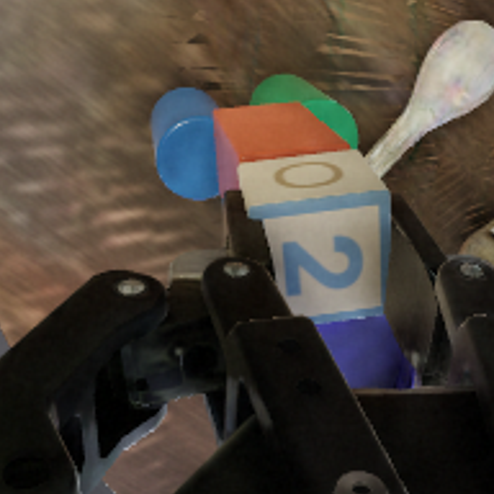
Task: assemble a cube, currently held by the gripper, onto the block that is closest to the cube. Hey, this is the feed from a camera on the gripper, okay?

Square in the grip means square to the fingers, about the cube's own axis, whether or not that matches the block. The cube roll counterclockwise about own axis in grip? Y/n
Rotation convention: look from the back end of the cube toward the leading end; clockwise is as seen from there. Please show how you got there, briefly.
Across its leading end, its midline runs from (243, 219) to (362, 204)
Square in the fingers, that would run from (243, 210) to (361, 213)
So it's rolled about 9° counterclockwise
Final answer: yes
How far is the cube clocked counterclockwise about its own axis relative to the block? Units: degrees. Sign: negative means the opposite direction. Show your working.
Across its leading end, its midline runs from (243, 219) to (362, 204)
Matched to the block, that would run from (243, 216) to (362, 207)
So it's rolled about 3° counterclockwise
Final answer: 3
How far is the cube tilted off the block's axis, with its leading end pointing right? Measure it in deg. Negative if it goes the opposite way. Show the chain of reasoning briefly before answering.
Leading end at (303, 211)
30 mm back along its center line: (324, 263)
If it were straight, that would be at (334, 258)
The difference has a component of 10.0 px left
At about 4.46 px/mm, that's 10.0 / 4.46 = 2.2 mm
Its back end leans asin(2.2 / 30) = 4° that way, so its leading end points right
Final answer: 4
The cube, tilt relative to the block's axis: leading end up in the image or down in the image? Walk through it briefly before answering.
Leading end at (303, 211)
30 mm back along its center line: (324, 263)
If it were straight, that would be at (334, 258)
The difference has a component of 4.6 px down in the image
At about 4.28 px/mm, that's 4.6 / 4.28 = 1.1 mm
Its back end leans asin(1.1 / 30) = 2° that way, so its leading end points up in the image
Final answer: up
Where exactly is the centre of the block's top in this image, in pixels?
(298, 204)
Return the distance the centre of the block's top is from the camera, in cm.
18.8 cm
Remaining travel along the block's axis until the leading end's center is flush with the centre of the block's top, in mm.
5.4 mm
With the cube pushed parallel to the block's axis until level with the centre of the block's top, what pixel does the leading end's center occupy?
(298, 205)
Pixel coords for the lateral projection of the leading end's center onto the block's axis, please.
(303, 210)
